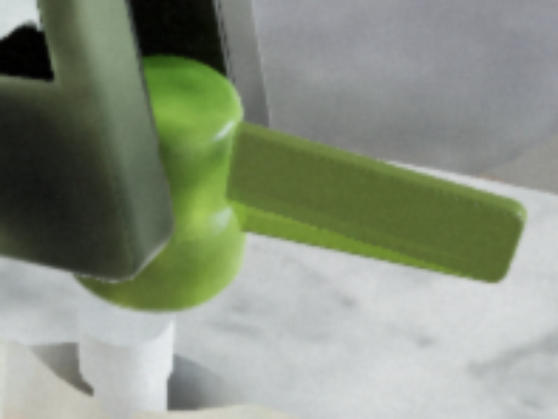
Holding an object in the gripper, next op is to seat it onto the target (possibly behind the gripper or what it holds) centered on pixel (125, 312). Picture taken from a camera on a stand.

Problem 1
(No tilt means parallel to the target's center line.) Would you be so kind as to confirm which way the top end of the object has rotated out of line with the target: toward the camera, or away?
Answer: Toward
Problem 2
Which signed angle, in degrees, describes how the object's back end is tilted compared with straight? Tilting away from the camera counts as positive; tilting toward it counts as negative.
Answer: -3.2°
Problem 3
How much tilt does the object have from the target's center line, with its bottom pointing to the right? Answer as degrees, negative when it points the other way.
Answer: -4.5
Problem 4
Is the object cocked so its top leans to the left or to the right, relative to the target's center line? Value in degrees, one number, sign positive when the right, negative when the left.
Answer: 4.5
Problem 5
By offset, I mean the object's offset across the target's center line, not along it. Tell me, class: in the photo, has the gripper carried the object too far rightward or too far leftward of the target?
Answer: It has carried it too far rightward.
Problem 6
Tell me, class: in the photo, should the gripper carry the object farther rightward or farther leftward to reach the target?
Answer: It should carry it farther leftward.
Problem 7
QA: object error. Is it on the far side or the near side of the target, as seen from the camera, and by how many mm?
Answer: Near side, 0.9 mm
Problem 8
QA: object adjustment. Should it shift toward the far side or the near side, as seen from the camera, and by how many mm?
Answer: Far side, 0.9 mm
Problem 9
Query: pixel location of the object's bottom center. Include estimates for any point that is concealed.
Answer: x=149, y=259
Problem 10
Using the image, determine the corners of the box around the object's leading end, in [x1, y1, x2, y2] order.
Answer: [61, 200, 236, 324]
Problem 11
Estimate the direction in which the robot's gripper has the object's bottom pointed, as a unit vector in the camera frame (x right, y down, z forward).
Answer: [-0.09, 0.70, 0.71]
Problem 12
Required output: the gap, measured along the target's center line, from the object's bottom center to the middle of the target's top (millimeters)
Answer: 7.9
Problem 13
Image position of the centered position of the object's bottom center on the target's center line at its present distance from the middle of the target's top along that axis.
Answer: x=125, y=253
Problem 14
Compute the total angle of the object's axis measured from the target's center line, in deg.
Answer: 5.5
